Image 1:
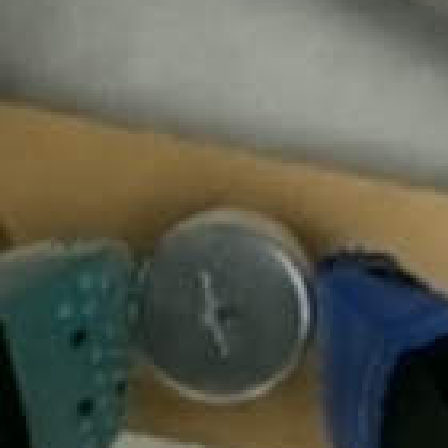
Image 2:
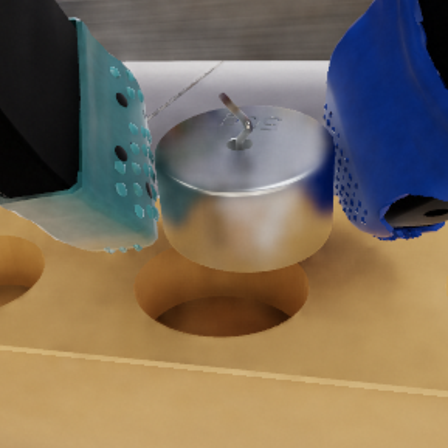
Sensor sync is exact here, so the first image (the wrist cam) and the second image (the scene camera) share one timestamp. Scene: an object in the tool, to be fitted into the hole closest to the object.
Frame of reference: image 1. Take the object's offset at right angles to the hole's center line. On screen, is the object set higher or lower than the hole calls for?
higher
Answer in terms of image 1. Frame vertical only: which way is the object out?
Toward the top
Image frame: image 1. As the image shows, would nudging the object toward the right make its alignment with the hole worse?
Yes
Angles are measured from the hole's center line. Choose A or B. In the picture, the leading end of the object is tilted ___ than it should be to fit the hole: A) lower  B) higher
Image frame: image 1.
B
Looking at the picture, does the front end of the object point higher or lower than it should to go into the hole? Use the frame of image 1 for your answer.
higher
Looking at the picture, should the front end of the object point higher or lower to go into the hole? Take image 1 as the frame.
lower
